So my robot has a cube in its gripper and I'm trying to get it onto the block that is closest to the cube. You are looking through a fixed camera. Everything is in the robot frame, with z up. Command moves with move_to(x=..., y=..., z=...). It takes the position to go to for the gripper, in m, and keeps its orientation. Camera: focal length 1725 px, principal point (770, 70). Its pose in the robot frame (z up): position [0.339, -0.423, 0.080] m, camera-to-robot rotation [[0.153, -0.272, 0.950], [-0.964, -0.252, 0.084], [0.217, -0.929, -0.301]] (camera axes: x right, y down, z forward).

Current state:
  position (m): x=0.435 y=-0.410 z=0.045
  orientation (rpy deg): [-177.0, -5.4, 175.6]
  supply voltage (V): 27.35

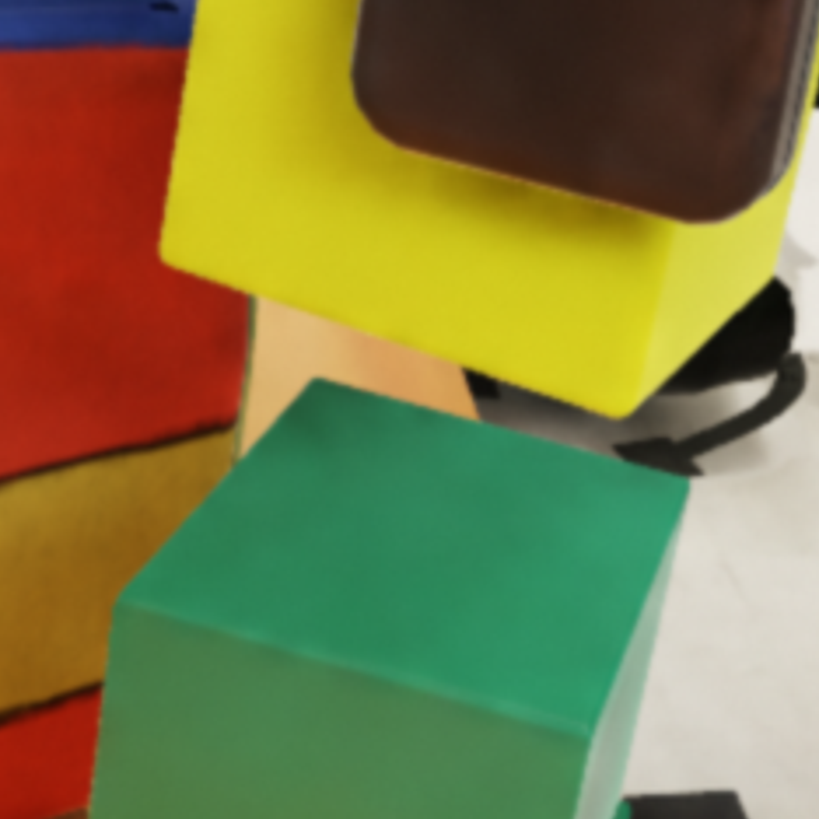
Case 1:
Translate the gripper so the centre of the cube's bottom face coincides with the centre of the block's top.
move_to(x=0.434, y=-0.410, z=0.027)
